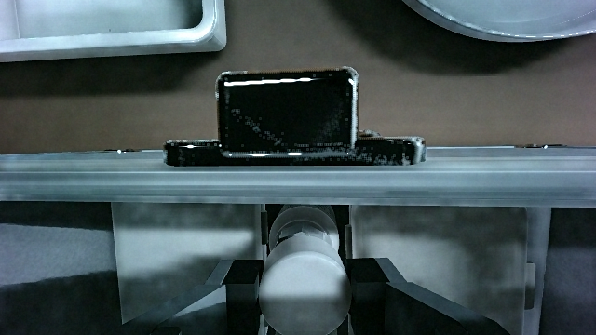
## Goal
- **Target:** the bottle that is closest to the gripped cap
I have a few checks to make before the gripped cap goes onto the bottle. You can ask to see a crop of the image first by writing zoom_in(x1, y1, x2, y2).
zoom_in(230, 180, 380, 330)
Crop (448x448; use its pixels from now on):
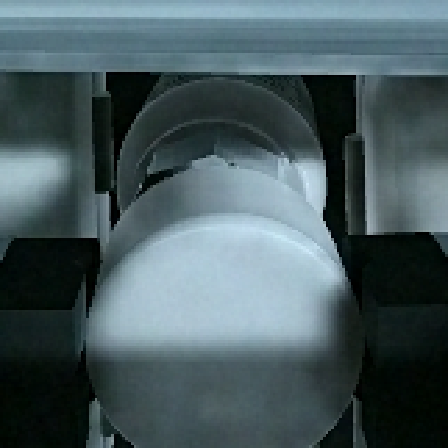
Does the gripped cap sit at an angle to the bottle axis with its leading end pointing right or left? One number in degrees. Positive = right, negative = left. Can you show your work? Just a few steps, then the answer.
Leading end at (220, 279)
10 mm back along its center line: (223, 328)
If it were straight, that would be at (213, 328)
The difference has a component of 9.9 px right
At about 9.15 px/mm, that's 9.9 / 9.15 = 1.1 mm
Its back end leans asin(1.1 / 10) = 6° that way, so its leading end points left
Answer: -6
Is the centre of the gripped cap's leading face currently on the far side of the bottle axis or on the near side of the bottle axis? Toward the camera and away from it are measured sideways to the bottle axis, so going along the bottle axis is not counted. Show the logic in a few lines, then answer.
Leading end at (220, 279), bottle at (209, 244)
Gap along the axis ≈ 4.7 mm
Pushed straight on, it lands at (222, 259)
Its miss has a component of 12.3 px to the far side
Scale that way ≈ 7.22 px/mm
Offset = 12.3 / 7.22 = 1.7 mm
Answer: Far side
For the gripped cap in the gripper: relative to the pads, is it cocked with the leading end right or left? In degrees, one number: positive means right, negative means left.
-1
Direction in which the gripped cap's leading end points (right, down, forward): [-0.01, -0.11, 0.99]
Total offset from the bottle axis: 2.6 mm
